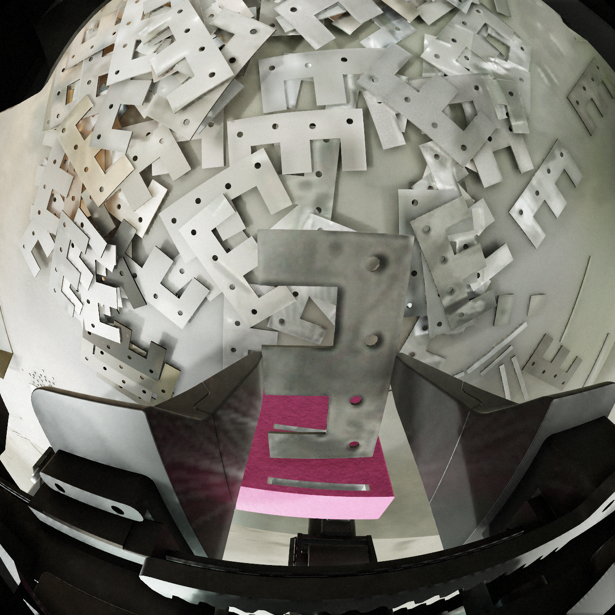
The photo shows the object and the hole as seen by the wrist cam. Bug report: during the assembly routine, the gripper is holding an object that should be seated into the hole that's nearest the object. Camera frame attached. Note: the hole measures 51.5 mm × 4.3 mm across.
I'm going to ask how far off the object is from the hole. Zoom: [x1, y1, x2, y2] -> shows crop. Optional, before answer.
[130, 180, 500, 550]
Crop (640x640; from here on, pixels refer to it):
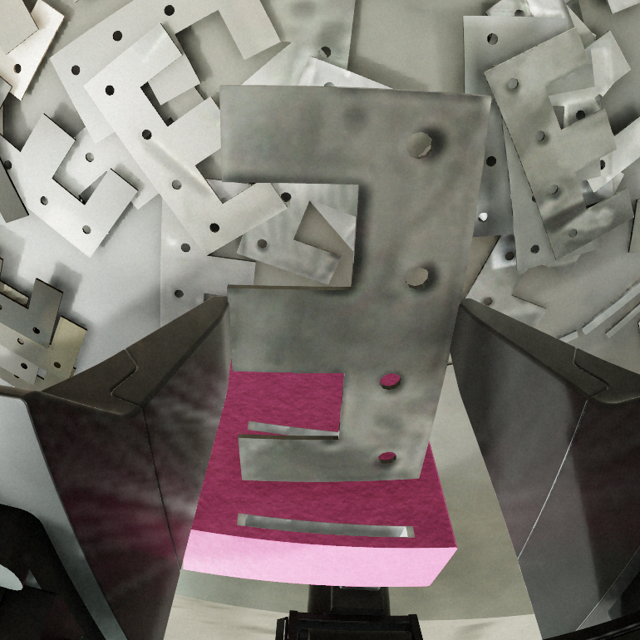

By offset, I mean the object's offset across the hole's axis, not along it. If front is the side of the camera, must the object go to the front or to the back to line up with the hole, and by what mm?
To the back, 3 mm.

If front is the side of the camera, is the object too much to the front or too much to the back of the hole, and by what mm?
Too much to the front, 3 mm.

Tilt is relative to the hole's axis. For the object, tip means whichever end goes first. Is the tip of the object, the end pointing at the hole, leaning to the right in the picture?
Yes

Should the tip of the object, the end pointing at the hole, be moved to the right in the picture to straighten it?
No

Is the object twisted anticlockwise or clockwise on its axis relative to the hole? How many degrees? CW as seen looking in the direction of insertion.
0°

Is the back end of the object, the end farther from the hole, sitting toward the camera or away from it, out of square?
Toward the camera

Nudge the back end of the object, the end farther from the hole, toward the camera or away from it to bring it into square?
Away from it

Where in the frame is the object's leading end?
(331, 479)

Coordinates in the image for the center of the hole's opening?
(328, 528)

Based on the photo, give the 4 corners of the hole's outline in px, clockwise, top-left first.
(246, 514), (405, 526), (407, 536), (245, 525)

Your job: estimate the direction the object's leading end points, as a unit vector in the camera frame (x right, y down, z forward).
[-0.02, 0.92, 0.39]

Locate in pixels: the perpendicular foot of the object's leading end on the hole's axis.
(348, 477)

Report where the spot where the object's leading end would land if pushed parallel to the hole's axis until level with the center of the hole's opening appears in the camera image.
(312, 530)
